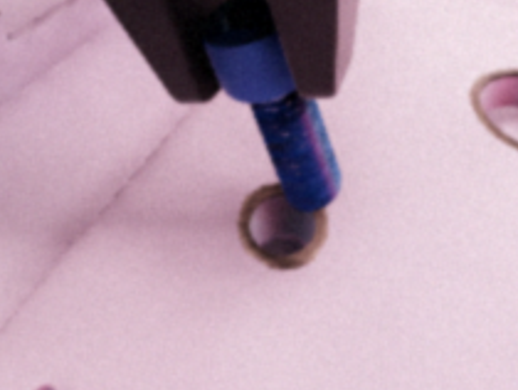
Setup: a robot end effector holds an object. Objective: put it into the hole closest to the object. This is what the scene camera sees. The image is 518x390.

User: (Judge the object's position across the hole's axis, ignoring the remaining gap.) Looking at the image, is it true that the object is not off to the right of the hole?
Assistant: No

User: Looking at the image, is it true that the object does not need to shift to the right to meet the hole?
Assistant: Yes

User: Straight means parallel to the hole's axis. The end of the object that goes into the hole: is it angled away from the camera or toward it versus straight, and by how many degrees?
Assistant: Toward the camera, 2°

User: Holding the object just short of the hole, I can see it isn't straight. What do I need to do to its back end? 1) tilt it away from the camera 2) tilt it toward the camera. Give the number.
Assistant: 2

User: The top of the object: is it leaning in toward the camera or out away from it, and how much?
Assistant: Out away from the camera, 2 degrees

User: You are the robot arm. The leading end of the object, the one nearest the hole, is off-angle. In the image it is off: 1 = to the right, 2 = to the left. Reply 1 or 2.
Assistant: 1

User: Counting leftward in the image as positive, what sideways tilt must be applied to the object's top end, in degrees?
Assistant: -16°
